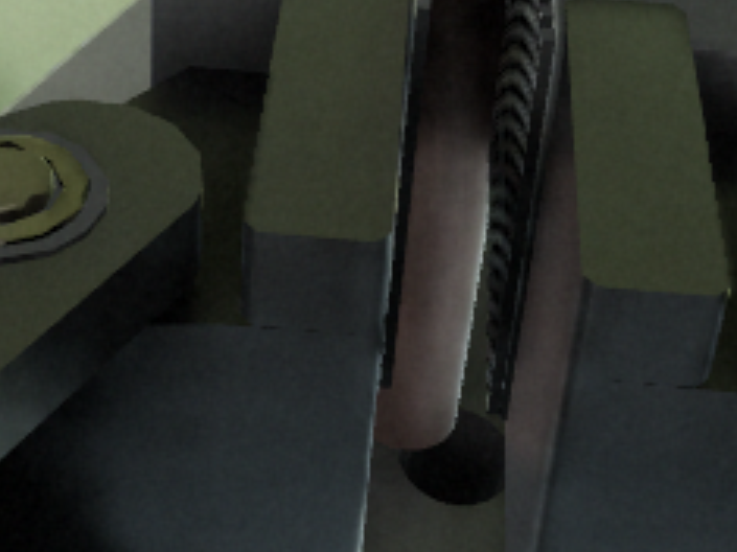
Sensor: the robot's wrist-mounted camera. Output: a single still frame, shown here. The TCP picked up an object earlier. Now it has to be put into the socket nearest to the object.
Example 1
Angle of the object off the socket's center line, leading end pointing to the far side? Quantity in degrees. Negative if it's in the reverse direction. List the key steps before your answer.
If it were straight, the object would be seen about 37° from end-on
It's seen about 45° from end-on
Its rear end leans 45 - 37 = 8° to the far side, so its leading end points to the near side
Answer: -8

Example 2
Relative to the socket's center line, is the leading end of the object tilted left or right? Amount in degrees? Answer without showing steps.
right, 6 deg

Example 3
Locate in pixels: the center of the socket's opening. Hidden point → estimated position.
(455, 455)

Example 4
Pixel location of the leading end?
(405, 412)

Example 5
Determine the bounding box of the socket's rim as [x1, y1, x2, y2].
[397, 407, 512, 505]

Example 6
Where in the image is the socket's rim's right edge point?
(512, 473)

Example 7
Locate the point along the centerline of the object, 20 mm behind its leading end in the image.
(448, 93)

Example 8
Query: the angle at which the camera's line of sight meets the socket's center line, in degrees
36 deg

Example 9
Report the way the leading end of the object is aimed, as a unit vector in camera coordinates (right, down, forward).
[-0.10, 0.82, 0.56]

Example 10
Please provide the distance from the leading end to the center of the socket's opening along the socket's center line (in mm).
1.8 mm

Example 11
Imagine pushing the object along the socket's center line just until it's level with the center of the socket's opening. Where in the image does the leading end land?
(399, 432)
